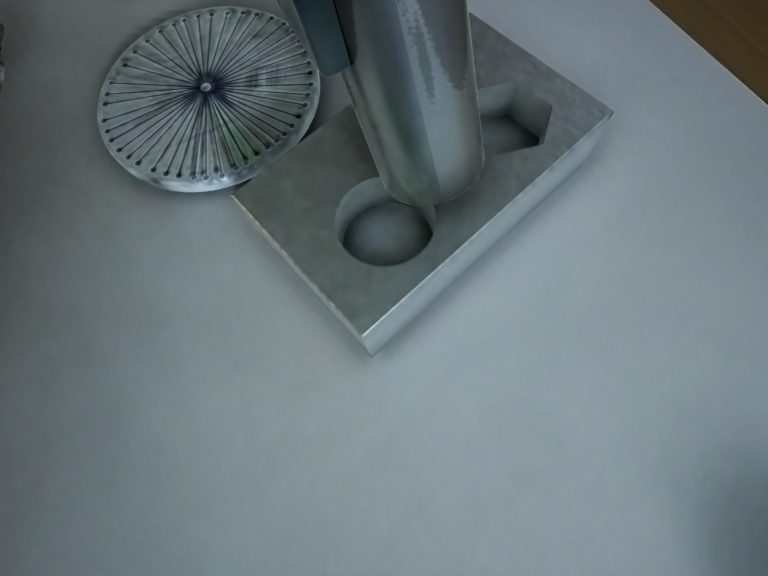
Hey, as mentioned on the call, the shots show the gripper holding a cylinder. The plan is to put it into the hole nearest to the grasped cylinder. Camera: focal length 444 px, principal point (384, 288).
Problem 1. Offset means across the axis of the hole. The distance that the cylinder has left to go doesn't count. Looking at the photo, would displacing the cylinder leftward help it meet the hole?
Yes

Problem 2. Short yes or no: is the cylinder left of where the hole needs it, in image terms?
No

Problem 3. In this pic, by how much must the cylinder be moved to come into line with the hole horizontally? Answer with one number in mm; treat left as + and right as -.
+15.6 mm

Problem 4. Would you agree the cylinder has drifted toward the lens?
No

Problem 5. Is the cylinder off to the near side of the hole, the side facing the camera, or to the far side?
far

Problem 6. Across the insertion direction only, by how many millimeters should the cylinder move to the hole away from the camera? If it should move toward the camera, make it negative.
-11.4 mm

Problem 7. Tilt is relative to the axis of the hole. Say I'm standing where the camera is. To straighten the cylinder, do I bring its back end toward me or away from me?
Toward

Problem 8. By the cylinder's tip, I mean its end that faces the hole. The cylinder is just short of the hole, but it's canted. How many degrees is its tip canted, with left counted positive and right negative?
-12°

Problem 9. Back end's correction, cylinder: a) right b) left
a
